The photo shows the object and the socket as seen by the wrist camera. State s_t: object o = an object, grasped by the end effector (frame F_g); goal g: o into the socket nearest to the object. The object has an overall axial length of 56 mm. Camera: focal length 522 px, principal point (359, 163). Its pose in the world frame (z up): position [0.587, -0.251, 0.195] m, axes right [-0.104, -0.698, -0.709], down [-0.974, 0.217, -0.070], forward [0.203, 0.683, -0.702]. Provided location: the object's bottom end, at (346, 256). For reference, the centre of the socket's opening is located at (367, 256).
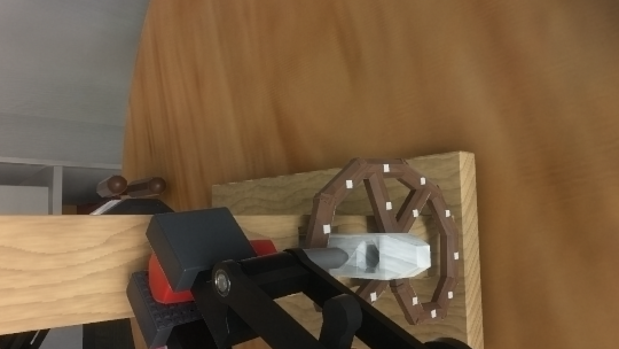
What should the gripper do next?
Swing the object's rear end 4 degrees closer to the camera, pivoting on its leading end. Move the object 6 mm closer to the camera. Then guide it straight in.
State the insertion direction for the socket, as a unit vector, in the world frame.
[0.00, 0.00, -1.00]
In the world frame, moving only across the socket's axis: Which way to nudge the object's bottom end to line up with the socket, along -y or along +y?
-y
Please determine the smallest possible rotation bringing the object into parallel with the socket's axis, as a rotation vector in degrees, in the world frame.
[4, 1, 0]
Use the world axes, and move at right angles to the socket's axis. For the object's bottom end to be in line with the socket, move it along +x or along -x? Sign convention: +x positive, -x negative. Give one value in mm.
-1
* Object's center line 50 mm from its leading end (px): (182, 271)
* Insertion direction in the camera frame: [0.71, 0.07, 0.70]
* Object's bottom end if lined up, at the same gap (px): (360, 256)
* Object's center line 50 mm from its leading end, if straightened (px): (189, 268)
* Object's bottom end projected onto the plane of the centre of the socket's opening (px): (353, 256)
